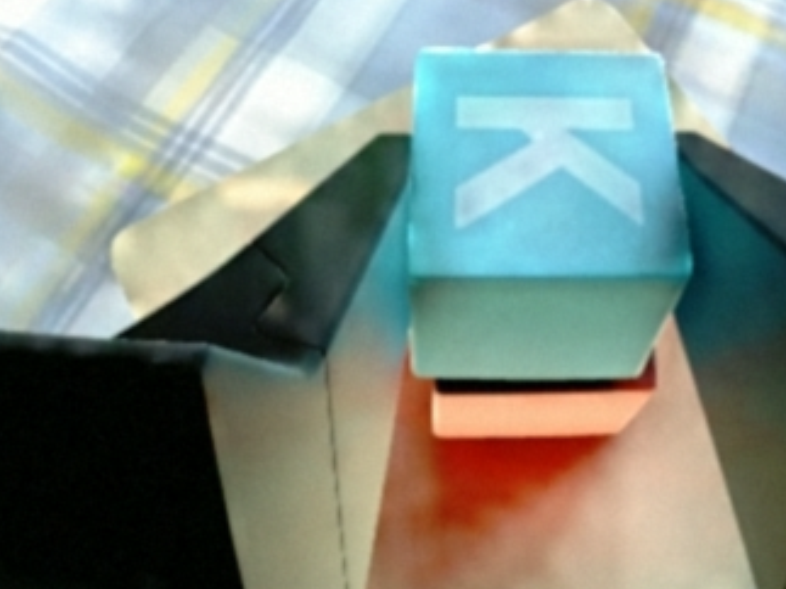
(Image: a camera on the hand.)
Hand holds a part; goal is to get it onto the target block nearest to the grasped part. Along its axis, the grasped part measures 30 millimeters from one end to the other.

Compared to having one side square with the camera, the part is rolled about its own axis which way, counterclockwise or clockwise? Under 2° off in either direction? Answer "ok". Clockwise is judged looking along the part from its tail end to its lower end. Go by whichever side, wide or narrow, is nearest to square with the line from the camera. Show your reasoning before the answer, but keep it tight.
Across its lower end, its midline runs from (415, 276) to (631, 278)
Square to the camera, that would run from (418, 259) to (631, 296)
So it's rolled about 10° counterclockwise
=> counterclockwise

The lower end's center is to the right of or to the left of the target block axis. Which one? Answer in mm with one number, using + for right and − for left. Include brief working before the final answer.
Lower end at (524, 278), target block at (544, 288)
Gap along the axis ≈ 1.5 mm
Pushed straight on, it lands at (523, 282)
Its miss has a component of 21.3 px left
Scale that way ≈ 7.43 px/mm
Offset = 21.3 / 7.43 = 2.9 mm
=> -2.9

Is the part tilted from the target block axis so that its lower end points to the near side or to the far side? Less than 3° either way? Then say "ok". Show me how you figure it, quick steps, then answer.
If it were straight, the part would be seen about 21° from end-on
It's seen about 26° from end-on
Its tail end leans 26 - 21 = 5° to the far side, so its lower end points to the near side
=> near side
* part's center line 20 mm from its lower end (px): (538, 202)
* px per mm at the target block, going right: 7.4
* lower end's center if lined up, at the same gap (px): (545, 284)
